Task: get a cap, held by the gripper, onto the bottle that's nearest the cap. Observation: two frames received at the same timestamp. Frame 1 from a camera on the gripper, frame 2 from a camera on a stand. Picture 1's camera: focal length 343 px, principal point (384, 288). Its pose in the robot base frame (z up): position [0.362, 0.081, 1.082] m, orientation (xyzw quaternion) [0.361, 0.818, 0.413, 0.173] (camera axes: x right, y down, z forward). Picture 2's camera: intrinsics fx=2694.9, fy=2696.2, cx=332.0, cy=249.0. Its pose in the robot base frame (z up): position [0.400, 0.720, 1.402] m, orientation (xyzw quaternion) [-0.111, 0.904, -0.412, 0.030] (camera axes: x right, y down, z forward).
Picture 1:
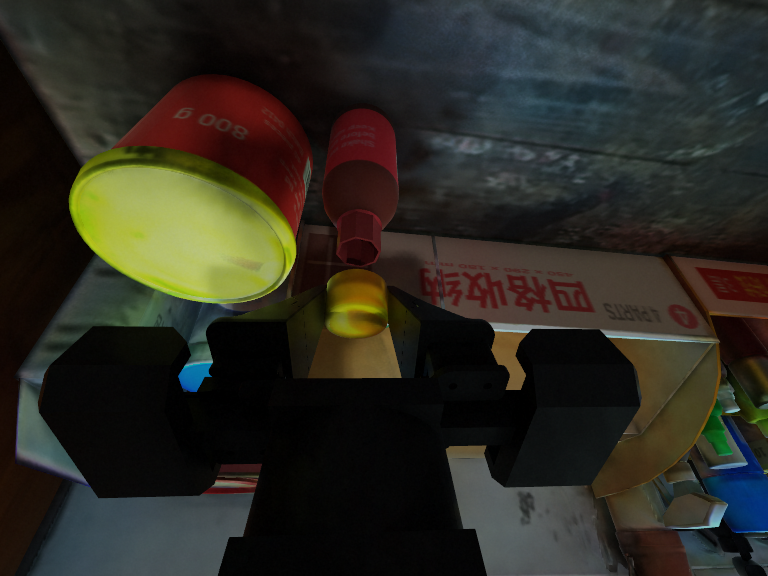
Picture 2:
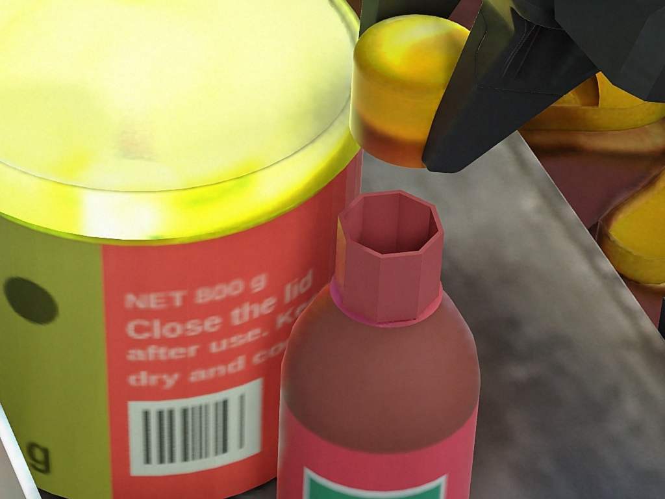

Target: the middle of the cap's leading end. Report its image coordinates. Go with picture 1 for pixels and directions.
(357, 285)

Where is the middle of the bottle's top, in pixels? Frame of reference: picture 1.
(358, 252)

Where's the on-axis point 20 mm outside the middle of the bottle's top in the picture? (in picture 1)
(357, 277)

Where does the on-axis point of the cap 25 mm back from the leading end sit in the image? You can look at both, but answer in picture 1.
(356, 322)

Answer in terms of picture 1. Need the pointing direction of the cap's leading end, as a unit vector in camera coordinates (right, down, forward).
[-0.02, -0.80, 0.60]

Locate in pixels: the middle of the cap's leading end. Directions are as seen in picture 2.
(414, 131)

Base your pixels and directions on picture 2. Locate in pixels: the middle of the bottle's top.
(390, 223)

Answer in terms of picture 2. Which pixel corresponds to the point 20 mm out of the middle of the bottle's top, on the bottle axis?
(394, 165)

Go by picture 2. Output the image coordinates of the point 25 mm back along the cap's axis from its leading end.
(420, 55)

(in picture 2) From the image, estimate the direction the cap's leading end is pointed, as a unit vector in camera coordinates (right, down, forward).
[-0.04, 0.75, 0.67]

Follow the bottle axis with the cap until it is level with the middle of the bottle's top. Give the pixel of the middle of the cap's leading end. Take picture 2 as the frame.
(407, 219)

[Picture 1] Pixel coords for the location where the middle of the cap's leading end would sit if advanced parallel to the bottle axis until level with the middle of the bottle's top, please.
(358, 247)

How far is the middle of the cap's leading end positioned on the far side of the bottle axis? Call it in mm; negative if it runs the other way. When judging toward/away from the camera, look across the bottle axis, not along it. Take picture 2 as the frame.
2.3

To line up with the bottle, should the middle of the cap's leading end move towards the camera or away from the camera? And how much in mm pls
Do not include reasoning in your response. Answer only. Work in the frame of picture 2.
Towards, 2.3 mm
